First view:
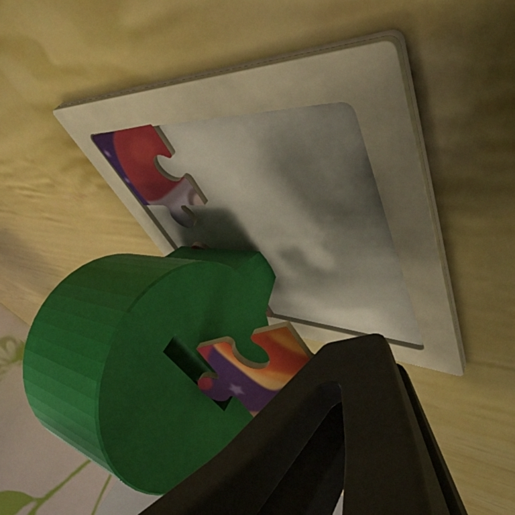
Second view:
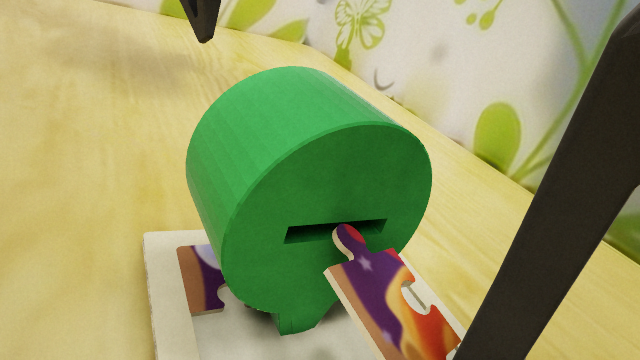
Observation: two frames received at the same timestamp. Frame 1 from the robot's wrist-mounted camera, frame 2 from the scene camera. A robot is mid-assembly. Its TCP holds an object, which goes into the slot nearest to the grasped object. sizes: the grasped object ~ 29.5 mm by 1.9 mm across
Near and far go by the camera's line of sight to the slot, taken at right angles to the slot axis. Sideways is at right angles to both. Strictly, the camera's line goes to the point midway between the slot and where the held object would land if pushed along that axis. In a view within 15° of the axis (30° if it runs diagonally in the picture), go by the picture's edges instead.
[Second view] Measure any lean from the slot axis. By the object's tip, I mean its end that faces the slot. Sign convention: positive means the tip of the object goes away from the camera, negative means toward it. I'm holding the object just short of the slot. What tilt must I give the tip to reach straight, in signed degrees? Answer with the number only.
20
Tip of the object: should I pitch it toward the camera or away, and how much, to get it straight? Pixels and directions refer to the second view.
Away, 20°
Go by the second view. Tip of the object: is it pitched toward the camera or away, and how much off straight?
Toward, 20°
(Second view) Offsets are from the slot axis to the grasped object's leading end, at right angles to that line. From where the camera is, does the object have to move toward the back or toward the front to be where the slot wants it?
back
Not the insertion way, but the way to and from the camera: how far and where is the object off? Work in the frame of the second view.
3.3 mm too close to the camera
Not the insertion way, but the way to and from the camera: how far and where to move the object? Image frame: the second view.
3.3 mm farther from the camera
